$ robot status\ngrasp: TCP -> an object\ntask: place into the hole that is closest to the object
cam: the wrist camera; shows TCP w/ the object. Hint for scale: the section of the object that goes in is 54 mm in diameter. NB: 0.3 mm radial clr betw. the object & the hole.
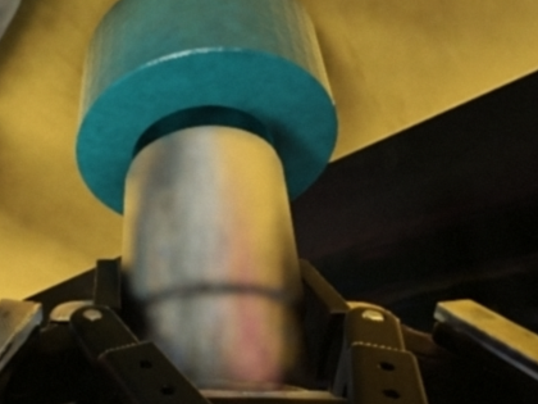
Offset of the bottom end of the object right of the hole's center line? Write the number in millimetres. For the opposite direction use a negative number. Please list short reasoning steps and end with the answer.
Leading end at (201, 171), hole at (200, 159)
Gap along the axis ≈ 18.1 mm
Pushed straight in, it lands at (198, 134)
Its miss has a component of 0.5 px left
Scale that way ≈ 2.67 px/mm
Offset = 0.5 / 2.67 = 0.2 mm
=> -0.2

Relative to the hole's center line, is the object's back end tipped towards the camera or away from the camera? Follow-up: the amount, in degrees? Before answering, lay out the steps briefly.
If it were straight, the object would be seen about 49° from end-on
It's seen about 53° from end-on
Its back end leans 53 - 49 = 4° away from the camera, so its leading end points towards the camera
=> Away, 4°

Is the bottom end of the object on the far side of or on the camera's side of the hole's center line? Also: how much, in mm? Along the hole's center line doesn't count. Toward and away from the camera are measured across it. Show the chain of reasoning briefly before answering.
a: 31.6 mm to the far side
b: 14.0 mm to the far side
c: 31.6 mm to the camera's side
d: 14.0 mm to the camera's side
Leading end at (201, 171), hole at (200, 159)
Gap along the axis ≈ 18.1 mm
Pushed straight in, it lands at (198, 134)
Its miss has a component of 25.8 px towards the camera
Scale that way ≈ 1.84 px/mm
Offset = 25.8 / 1.84 = 14.0 mm
=> d

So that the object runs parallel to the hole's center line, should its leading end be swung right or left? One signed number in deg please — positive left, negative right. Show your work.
Leading end at (201, 171)
50 mm back along its center line: (208, 302)
If it were straight, that would be at (209, 297)
The difference has a component of 1.8 px left
At about 3.35 px/mm, that's 1.8 / 3.35 = 0.5 mm
Its back end leans asin(0.5 / 50) = 1° that way, so its leading end points right
=> 1
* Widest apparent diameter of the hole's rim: 143 px
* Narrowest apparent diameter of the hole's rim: 96 px
